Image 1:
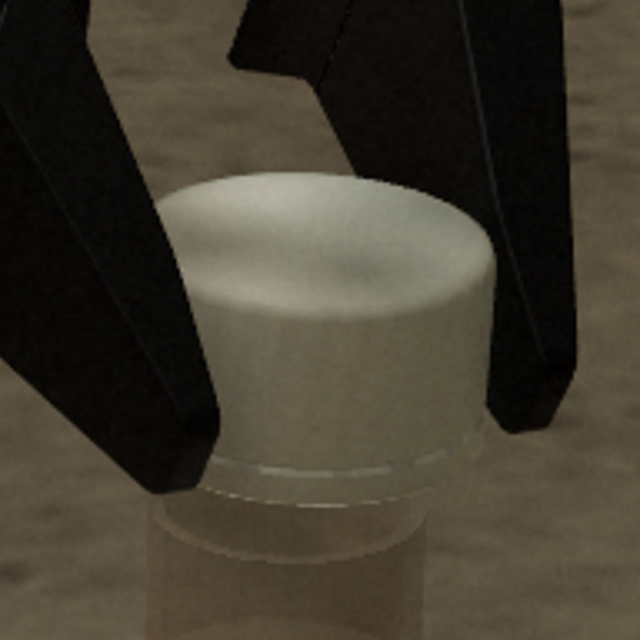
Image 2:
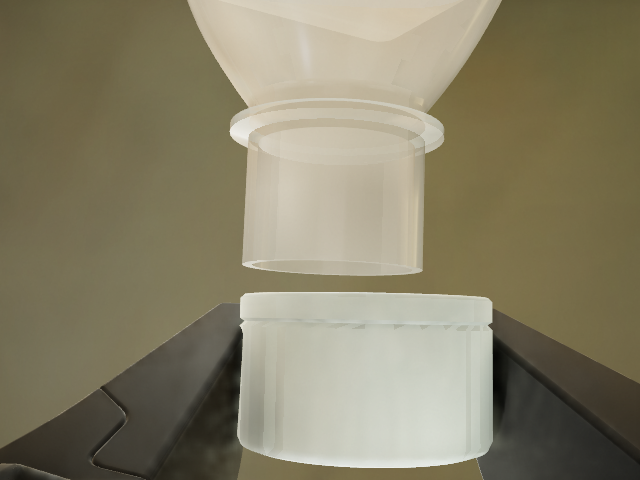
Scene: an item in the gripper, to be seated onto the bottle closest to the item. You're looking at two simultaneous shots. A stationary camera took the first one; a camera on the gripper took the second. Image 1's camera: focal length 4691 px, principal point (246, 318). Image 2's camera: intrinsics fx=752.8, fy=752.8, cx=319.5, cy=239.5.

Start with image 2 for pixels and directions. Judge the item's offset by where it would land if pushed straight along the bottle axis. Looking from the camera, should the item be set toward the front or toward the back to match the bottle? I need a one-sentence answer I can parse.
It should be set toward the back.
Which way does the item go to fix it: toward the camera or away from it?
Away from the camera, 5.0 mm.
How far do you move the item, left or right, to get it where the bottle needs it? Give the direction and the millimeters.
4.6 mm left
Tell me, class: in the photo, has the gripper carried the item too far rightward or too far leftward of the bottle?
It has carried it too far rightward.
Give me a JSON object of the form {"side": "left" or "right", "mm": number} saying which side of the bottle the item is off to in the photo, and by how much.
{"side": "right", "mm": 4.6}
